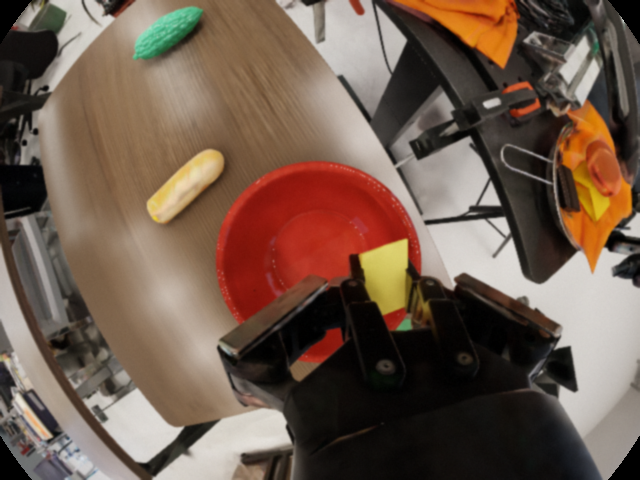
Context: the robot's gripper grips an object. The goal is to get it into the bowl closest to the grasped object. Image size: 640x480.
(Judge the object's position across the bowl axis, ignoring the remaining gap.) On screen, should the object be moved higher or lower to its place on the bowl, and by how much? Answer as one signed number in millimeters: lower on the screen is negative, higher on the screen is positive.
+1.8 mm
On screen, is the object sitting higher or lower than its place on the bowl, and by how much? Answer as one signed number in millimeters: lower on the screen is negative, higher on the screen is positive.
-1.8 mm
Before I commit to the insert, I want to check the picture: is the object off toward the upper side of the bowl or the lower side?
It's off toward the lower side in the picture.
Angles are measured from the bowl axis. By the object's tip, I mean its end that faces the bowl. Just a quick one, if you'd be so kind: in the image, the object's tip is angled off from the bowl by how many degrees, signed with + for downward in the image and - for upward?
+11°
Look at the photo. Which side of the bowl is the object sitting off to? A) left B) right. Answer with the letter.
B
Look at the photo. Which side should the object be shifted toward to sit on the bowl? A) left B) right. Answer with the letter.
A
